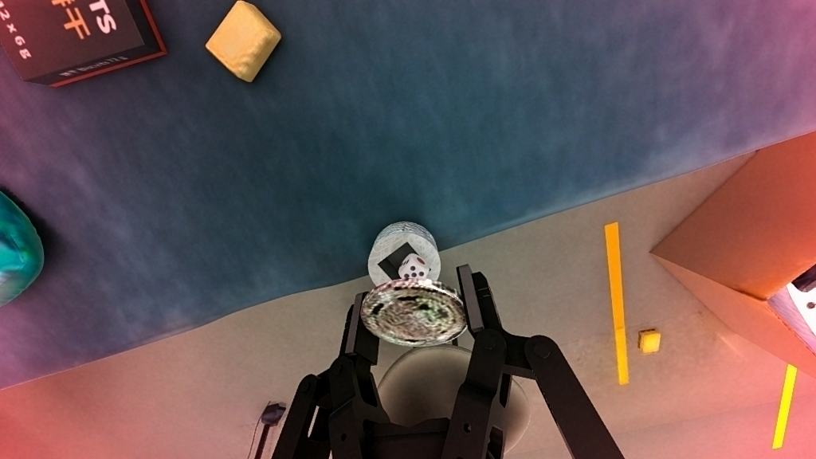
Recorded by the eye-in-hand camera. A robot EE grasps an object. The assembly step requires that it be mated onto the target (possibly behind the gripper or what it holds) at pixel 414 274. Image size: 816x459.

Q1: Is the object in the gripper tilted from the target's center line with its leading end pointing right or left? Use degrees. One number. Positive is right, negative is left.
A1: 2

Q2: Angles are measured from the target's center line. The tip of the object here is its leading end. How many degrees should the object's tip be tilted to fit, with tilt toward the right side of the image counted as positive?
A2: -2°

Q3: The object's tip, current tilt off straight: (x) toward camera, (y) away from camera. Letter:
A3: x

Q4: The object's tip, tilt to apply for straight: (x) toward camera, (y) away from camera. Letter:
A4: y
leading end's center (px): (415, 313)
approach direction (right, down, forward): [0.01, -0.32, 0.95]
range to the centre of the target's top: 18.2 cm
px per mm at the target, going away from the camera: 1.2
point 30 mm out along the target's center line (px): (414, 299)
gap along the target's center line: 44 mm
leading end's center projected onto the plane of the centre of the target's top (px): (414, 275)
